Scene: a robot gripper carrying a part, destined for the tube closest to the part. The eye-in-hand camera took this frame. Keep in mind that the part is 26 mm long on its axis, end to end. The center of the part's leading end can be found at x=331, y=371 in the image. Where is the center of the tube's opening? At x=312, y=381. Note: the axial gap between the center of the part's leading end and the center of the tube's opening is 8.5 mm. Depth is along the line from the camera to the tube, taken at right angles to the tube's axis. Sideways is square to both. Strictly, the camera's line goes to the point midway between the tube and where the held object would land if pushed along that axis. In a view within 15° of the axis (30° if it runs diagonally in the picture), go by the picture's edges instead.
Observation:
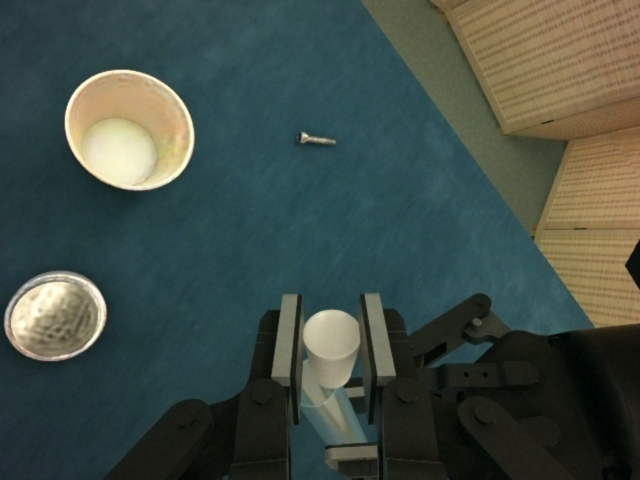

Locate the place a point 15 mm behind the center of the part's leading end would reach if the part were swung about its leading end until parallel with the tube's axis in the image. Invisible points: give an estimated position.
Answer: x=324, y=354

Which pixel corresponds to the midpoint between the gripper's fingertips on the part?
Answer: x=331, y=326

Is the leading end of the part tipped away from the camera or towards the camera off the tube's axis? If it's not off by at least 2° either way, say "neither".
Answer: neither

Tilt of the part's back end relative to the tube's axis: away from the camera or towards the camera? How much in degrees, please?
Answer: 1° away

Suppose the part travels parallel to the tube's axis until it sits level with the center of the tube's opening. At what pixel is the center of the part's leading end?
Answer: x=335, y=379

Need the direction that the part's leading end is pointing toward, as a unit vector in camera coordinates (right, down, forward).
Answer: [0.01, 0.73, 0.68]

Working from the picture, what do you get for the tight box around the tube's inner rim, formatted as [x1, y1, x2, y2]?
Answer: [291, 359, 335, 403]

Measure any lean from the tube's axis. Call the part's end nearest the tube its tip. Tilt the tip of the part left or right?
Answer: Right

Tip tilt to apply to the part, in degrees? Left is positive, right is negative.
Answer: -13°

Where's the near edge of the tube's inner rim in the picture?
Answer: x=322, y=400

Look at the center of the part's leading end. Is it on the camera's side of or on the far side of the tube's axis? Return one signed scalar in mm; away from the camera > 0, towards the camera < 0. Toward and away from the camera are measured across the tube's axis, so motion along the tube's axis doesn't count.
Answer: -4.3

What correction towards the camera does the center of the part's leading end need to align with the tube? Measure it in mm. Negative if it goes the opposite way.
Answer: -4.3
